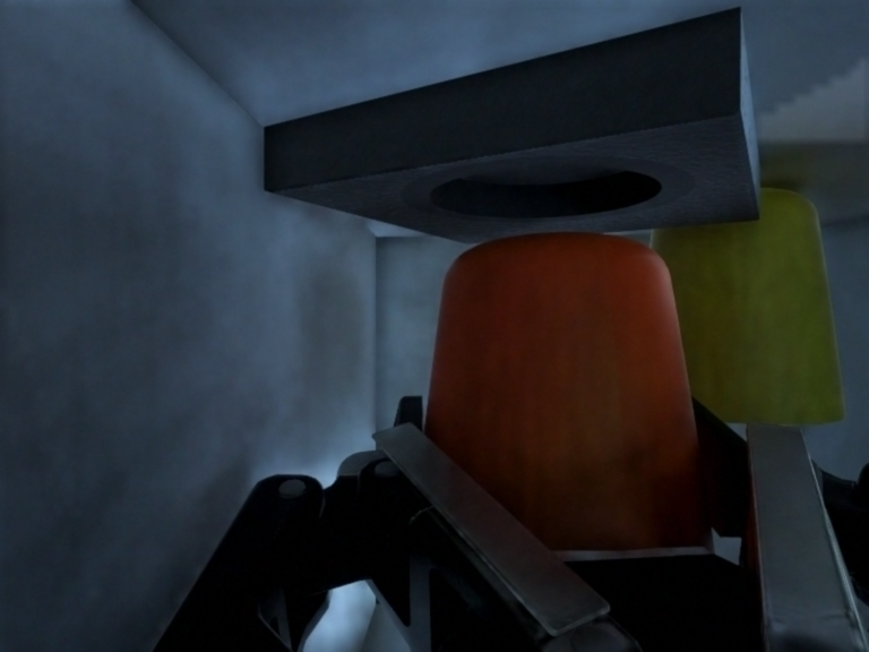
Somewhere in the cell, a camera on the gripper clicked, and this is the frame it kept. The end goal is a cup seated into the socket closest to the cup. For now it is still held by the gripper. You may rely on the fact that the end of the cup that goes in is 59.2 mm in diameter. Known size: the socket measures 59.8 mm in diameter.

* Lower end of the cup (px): [551, 250]
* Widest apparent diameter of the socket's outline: 233 px
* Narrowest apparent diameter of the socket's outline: 51 px
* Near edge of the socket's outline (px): [539, 166]
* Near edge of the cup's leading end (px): [552, 227]
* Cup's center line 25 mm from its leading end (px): [553, 342]
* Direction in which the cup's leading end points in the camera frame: [0.01, -1.00, 0.09]
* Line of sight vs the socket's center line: 78 degrees
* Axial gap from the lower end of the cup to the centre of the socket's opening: 13.7 mm
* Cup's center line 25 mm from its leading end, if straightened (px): [551, 342]
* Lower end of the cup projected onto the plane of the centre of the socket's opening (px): [552, 199]

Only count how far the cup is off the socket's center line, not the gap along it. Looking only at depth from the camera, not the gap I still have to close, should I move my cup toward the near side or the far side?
Toward the near side.

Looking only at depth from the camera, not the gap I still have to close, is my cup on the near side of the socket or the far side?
It's on the far side.

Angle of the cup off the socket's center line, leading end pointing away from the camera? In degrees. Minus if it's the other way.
5

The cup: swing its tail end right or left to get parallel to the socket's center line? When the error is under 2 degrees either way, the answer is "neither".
neither
